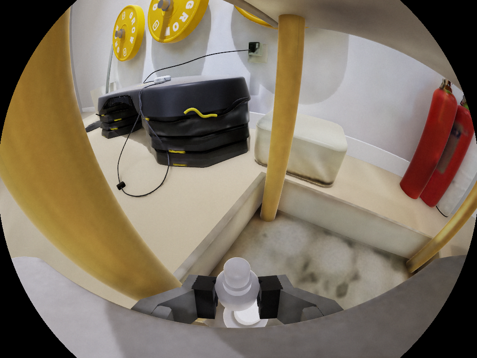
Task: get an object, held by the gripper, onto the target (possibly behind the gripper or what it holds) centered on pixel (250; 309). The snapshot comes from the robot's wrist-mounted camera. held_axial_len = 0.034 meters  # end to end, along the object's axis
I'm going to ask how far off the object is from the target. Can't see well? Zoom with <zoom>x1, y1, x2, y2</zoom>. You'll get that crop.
<zoom>190, 250, 290, 350</zoom>
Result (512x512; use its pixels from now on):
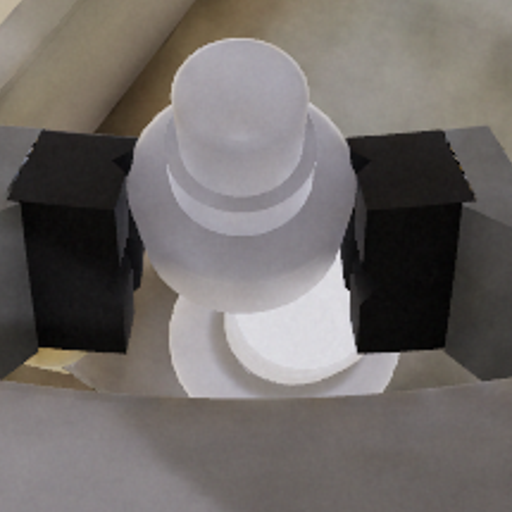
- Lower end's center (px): (242,222)
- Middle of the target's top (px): (306,304)
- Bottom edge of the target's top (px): (308,374)
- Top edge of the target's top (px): (304,236)
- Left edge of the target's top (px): (229,305)
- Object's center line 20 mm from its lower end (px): (241,156)
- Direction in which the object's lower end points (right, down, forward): [0.00, 0.84, 0.54]
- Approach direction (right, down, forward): [-0.01, 0.78, 0.63]
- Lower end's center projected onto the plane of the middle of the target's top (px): (242,226)
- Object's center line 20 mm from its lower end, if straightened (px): (242,178)
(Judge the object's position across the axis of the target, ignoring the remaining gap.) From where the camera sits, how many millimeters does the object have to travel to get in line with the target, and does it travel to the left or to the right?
6.9 mm, to the right
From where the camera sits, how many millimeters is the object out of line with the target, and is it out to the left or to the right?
6.9 mm, to the left
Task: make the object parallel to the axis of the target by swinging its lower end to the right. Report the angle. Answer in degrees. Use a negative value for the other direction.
0
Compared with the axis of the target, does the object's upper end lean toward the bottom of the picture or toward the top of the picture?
Up
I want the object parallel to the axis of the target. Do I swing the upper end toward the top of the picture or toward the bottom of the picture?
Down
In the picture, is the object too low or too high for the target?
It's too high in the picture.
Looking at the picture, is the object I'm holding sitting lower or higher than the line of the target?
higher
